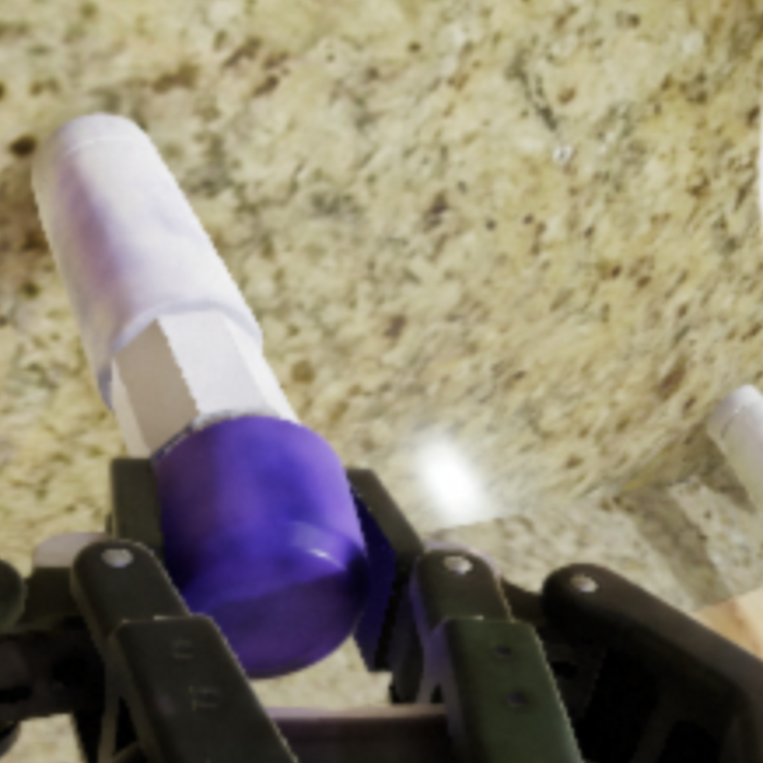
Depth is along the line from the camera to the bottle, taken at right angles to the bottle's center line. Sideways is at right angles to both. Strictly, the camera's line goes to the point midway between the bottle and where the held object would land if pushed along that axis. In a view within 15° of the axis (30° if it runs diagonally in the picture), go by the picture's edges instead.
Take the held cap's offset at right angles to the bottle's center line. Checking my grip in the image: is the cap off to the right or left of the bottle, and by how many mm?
Right, 1.5 mm
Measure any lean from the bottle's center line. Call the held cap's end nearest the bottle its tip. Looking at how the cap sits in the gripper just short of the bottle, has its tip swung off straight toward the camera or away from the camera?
Its tip has swung 11° away from the camera.
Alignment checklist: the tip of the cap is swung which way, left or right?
right
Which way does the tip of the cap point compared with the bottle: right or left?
Right
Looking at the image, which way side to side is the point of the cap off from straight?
Right
